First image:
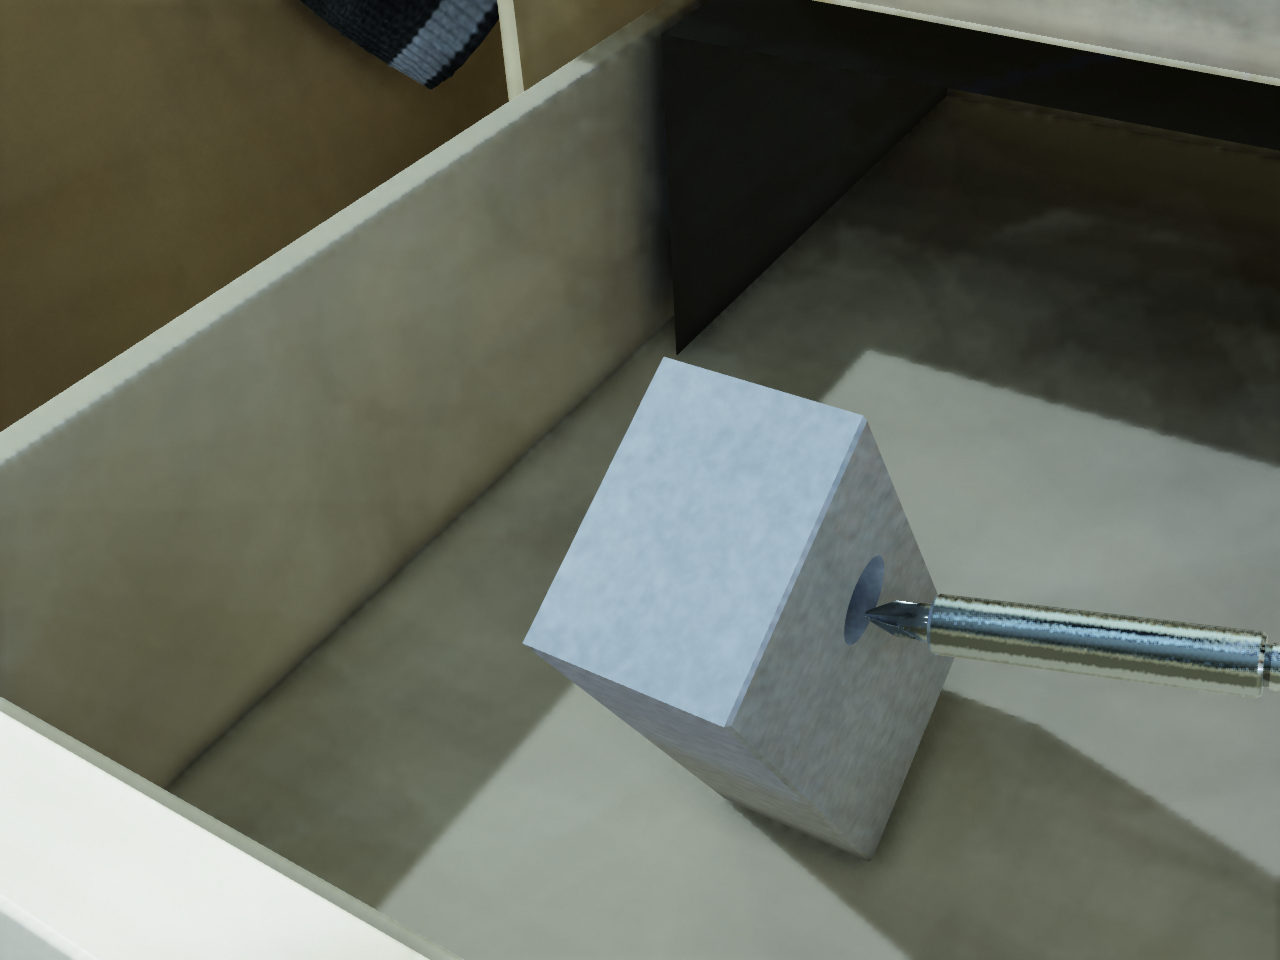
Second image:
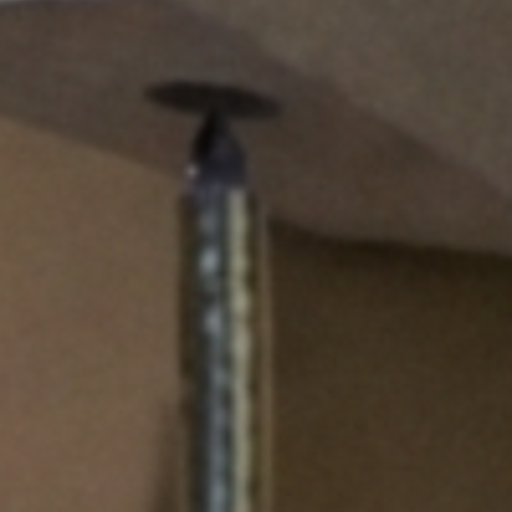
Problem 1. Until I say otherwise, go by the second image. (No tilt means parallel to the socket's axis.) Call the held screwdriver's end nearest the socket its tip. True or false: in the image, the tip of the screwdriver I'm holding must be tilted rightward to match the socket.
True
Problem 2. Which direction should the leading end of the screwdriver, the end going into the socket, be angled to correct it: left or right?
right
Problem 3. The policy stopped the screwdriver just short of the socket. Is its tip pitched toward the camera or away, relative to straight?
Its tip is pitched away from the camera.
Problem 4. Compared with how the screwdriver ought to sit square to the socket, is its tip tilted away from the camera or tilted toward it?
Away from the camera
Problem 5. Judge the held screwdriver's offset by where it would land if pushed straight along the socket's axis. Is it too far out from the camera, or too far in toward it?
Too far out from the camera, 3 mm.
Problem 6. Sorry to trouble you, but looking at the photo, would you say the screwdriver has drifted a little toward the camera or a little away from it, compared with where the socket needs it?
away
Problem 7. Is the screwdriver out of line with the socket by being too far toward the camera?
No
